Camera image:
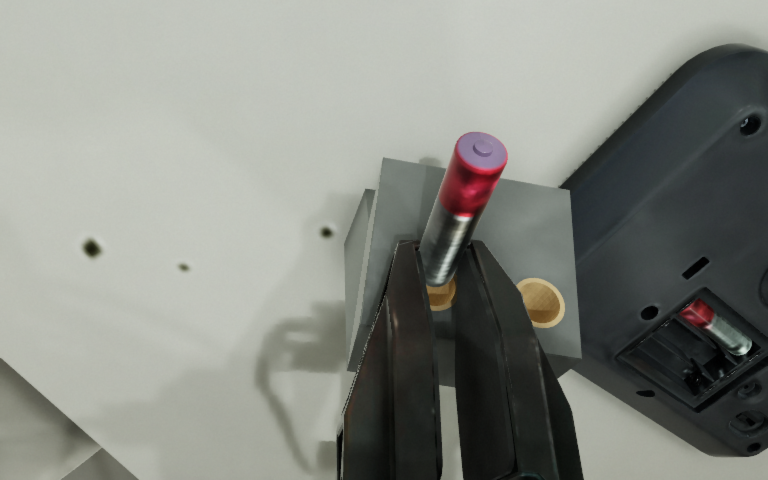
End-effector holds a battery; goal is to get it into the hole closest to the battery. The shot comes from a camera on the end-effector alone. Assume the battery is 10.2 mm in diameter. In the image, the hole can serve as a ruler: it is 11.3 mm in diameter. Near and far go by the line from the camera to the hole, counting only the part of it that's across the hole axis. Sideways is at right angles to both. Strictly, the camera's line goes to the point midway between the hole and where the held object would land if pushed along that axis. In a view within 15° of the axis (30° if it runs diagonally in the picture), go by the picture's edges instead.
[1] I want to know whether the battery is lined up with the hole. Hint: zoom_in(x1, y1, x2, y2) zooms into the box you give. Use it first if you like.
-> zoom_in(330, 160, 510, 340)
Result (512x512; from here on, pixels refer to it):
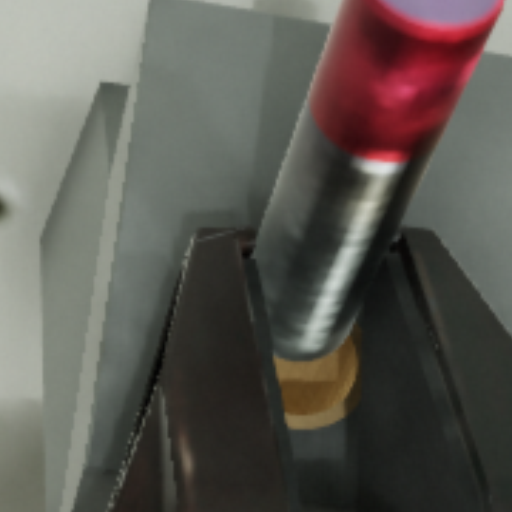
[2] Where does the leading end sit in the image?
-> (291, 315)
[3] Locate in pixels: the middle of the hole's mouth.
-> (294, 356)
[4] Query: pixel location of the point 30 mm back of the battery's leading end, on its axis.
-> (381, 98)
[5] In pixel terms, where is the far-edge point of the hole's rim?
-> (318, 306)
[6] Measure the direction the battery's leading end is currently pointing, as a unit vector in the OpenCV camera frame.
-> [-0.15, 0.57, 0.81]
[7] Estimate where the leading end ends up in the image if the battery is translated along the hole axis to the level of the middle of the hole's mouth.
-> (283, 332)
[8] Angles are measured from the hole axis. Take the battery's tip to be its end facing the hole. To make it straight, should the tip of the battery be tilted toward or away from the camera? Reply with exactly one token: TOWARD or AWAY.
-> AWAY
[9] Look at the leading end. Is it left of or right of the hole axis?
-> left
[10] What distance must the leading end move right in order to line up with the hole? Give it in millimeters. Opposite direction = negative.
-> 1.8
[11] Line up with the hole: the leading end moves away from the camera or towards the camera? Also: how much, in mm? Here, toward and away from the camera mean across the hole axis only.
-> towards, 1.6 mm
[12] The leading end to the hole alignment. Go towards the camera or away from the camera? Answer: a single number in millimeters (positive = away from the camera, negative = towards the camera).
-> -1.6
